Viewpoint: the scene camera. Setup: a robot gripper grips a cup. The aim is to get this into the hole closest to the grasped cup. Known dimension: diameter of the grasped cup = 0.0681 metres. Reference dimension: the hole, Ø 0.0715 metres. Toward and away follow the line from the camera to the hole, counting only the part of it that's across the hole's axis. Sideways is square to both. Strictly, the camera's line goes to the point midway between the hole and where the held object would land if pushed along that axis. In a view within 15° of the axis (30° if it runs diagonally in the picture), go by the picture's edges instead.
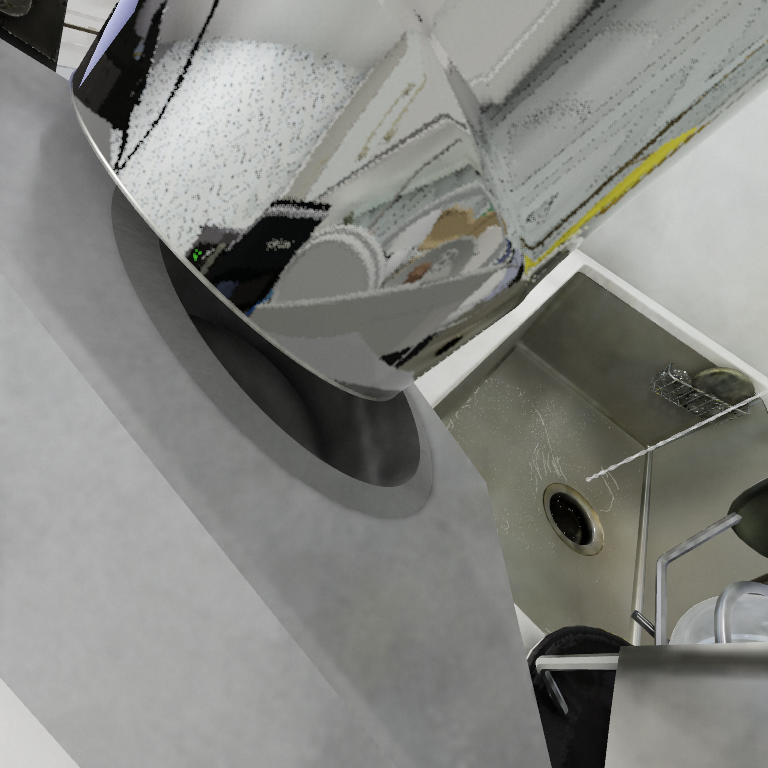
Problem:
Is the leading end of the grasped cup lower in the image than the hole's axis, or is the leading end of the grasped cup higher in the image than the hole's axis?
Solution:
Higher
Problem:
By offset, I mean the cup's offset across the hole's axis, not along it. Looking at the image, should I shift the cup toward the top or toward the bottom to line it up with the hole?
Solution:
Shift it toward the bottom of the image.
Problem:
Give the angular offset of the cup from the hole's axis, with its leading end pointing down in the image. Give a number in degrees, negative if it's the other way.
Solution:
1
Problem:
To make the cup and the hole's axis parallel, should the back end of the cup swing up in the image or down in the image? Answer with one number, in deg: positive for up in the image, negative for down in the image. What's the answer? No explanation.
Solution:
-1
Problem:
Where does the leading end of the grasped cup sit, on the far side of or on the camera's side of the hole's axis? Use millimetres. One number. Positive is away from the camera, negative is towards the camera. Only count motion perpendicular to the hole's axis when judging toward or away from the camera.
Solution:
-1.6
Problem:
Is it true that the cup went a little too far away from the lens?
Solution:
No
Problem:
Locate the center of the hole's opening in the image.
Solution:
[328, 338]
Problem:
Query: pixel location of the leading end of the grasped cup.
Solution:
[292, 261]
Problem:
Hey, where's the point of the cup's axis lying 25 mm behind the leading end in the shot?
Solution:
[389, 166]
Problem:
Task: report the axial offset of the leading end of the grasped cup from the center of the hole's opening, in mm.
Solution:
5.8
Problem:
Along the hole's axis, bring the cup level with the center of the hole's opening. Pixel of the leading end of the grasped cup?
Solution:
[272, 279]
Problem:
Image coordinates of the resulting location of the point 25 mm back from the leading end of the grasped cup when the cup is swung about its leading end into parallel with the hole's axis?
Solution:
[391, 168]
